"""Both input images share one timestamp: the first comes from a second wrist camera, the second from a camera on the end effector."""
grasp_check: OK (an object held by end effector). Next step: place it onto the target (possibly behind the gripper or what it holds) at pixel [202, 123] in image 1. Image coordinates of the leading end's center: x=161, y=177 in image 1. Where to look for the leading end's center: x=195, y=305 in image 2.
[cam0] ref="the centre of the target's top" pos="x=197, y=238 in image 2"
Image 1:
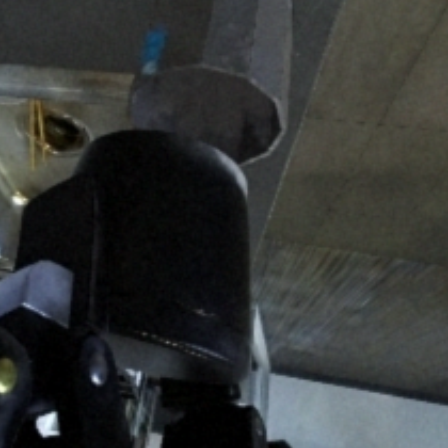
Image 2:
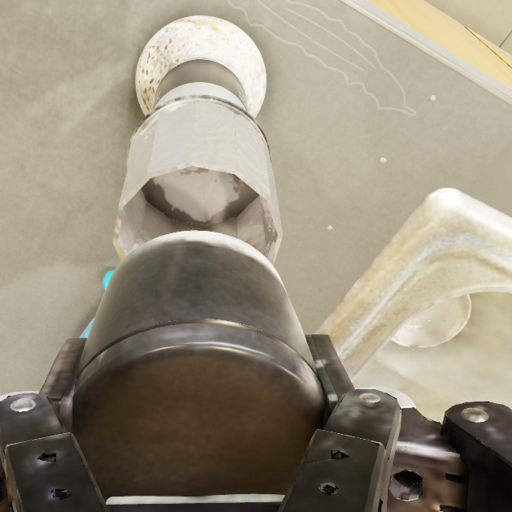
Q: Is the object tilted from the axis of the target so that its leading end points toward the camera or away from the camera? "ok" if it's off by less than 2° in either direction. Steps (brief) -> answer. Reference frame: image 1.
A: If it were straight, the object would be seen about 59° from end-on
It's seen about 60° from end-on
Its tail end leans 60 - 59 = 1° away from the camera, so its leading end points toward the camera
Answer: ok
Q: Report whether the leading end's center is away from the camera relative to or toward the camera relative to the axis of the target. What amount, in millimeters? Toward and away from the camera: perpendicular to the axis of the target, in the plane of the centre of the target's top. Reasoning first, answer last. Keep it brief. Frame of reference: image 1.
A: Image 1: leading end at x=161, y=177, target at x=202, y=123
Image 2: leading end at x=195, y=305, target at x=197, y=238
Let g be the gap along the axis, d the offset away from image 1's camera, and s the offset to the right in image 1
s ≈ -9.0 mm
In image 1 it looks 17.8 mm out along the axis: 0.78 g + 0.63 d + 0.03 s = 17.8
In image 2 it looks 0.3 mm across the axis (right is positive): 0.83 d + 0.55 s = 0.3
Solving: g = 18.1 mm, d = 6.3 mm
Answer: Away, 6.3 mm
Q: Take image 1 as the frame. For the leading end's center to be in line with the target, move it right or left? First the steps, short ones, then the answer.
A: Leading end at x=161, y=177, target at x=202, y=123
Gap along the axis ≈ 18.2 mm
Pushed straight on, it lands at x=172, y=130
Its miss has a component of 28.5 px left
Scale that way ≈ 3.18 px/mm
Offset = 28.5 / 3.18 = 9.0 mm
Answer: Right
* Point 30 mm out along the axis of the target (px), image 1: x=187, y=207
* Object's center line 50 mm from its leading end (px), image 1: x=124, y=348
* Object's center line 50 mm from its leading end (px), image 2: x=194, y=444
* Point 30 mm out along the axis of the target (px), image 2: x=194, y=298
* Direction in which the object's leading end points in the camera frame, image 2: [0.00, -0.54, 0.84]
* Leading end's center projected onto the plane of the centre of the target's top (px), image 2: x=196, y=269
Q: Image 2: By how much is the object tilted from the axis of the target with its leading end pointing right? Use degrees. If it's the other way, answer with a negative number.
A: -1
